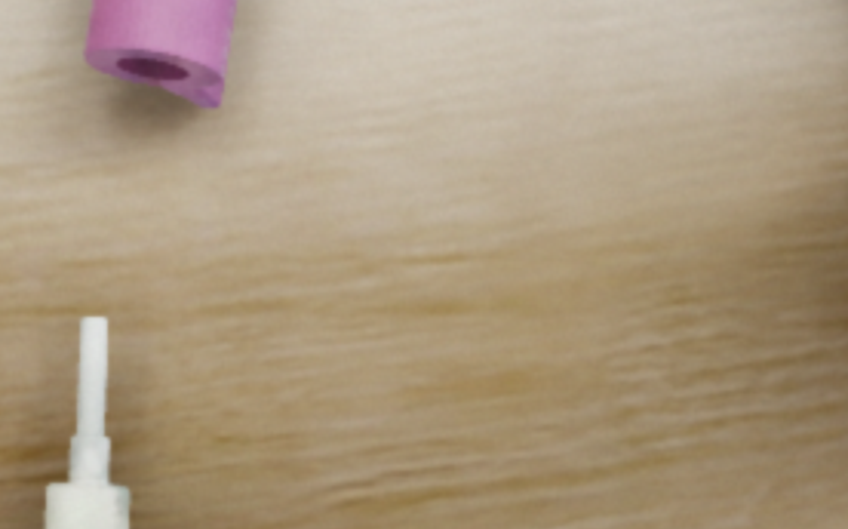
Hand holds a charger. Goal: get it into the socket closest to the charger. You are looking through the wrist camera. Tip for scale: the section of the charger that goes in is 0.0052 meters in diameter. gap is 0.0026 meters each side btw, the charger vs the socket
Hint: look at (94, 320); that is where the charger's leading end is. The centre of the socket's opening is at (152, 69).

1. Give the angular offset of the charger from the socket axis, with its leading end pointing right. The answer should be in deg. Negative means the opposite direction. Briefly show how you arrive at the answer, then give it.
Leading end at (94, 320)
20 mm back along its center line: (88, 462)
If it were straight, that would be at (72, 464)
The difference has a component of 15.7 px right
At about 7.32 px/mm, that's 15.7 / 7.32 = 2.1 mm
Its back end leans asin(2.1 / 20) = 6° that way, so its leading end points left
Answer: -6
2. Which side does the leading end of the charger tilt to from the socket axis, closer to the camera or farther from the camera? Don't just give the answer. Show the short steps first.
If it were straight, the charger would be seen about 87° from end-on
It's seen about 72° from end-on
Its back end leans 87 - 72 = 15° closer to the camera, so its leading end points farther from the camera
Answer: Farther
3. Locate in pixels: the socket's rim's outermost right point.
(189, 75)
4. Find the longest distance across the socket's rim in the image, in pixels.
75
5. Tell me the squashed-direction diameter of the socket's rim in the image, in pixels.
19
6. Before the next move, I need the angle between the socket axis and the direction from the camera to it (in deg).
76
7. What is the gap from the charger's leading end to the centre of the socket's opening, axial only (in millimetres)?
35.5
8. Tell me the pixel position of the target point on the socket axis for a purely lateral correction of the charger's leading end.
(113, 324)
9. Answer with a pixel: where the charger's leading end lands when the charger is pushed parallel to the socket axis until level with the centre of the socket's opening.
(134, 61)
